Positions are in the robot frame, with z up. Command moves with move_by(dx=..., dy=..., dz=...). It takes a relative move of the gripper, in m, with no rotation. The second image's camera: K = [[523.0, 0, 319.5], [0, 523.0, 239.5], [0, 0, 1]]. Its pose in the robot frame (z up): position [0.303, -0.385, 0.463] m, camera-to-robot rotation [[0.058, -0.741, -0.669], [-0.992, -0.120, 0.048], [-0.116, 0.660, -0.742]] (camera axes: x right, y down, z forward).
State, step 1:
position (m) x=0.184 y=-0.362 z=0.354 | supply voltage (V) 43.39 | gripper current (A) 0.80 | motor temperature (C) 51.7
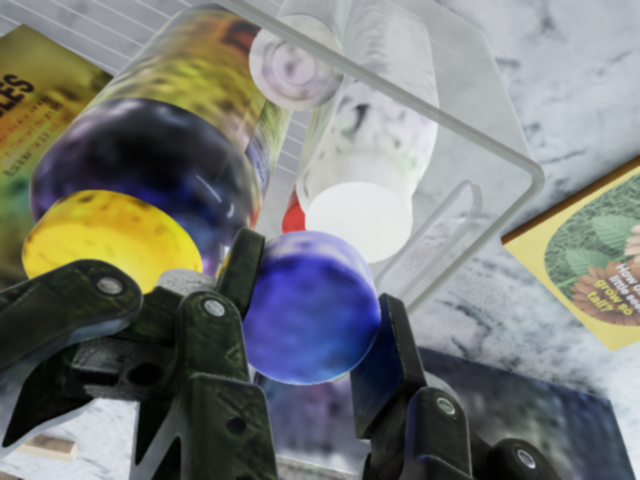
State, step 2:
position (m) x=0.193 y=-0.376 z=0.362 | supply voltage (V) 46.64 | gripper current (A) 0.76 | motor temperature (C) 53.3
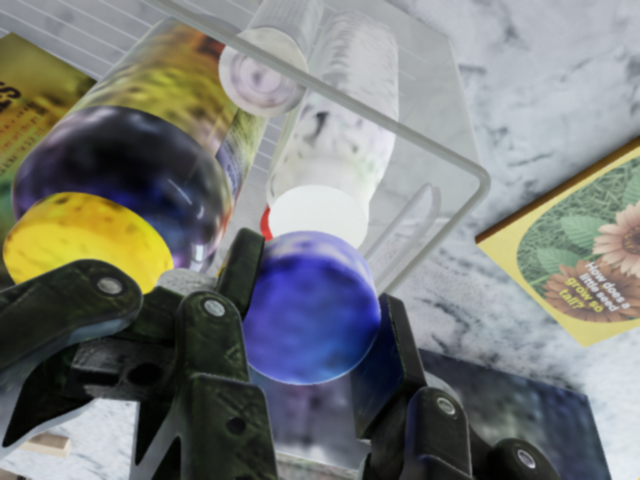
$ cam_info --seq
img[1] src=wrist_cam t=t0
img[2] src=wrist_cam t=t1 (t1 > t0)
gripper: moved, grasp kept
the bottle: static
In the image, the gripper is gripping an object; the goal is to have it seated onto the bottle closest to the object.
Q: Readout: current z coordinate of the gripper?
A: 0.362 m
